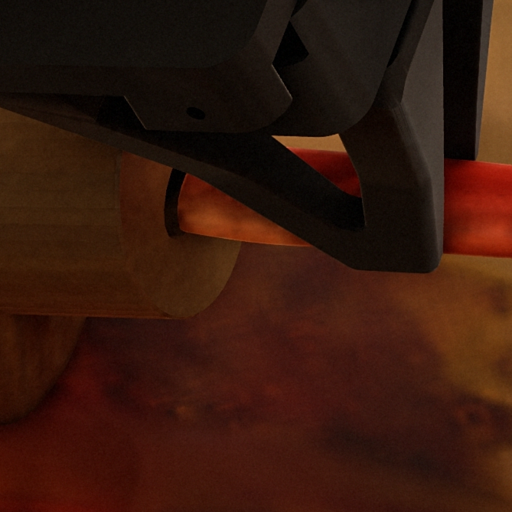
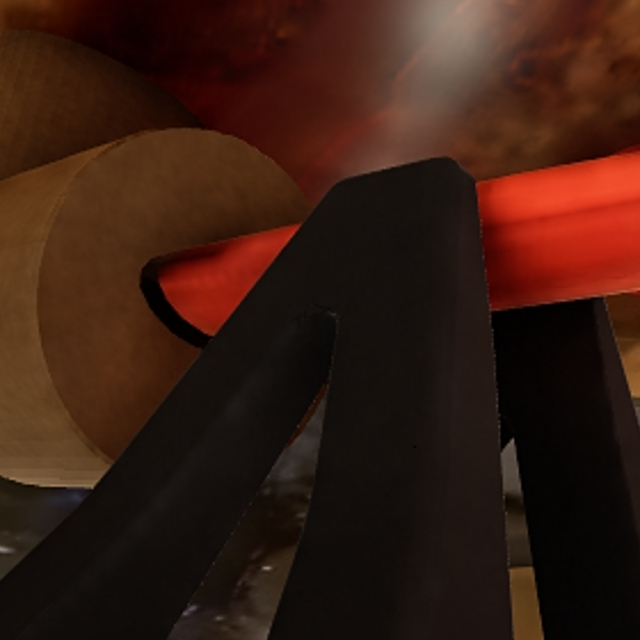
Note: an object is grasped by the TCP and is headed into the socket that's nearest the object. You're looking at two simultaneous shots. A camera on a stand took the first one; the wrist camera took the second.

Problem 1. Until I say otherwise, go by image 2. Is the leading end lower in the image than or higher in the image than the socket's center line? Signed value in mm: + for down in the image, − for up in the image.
-0.2
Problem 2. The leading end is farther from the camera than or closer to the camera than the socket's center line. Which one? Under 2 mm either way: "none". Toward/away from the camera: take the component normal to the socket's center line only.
none
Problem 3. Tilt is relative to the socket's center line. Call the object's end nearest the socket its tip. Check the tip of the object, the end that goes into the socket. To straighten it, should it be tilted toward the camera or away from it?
Away from it
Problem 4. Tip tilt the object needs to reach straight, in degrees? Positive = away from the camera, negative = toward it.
+3°
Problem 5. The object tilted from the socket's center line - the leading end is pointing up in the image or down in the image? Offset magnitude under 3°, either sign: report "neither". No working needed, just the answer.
neither
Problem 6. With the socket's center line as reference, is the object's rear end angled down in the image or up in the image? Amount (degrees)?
up, 1°
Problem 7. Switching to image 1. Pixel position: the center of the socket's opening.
(185, 188)
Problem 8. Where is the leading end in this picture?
(189, 188)
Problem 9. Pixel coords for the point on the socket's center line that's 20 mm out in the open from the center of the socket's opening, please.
(302, 189)
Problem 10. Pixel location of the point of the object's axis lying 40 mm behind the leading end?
(429, 205)
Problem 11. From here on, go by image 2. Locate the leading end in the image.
(209, 300)
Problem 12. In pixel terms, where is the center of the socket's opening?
(206, 302)
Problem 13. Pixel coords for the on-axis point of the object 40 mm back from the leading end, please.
(496, 248)
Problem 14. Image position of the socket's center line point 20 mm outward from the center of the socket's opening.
(326, 284)
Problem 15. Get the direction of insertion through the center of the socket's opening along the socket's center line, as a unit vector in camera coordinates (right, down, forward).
[-0.74, 0.17, 0.66]
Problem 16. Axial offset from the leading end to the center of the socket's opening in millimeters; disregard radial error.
0.6 mm
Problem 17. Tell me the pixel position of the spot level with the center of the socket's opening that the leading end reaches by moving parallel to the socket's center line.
(205, 301)
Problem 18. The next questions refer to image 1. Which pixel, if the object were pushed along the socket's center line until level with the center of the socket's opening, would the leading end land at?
(186, 188)
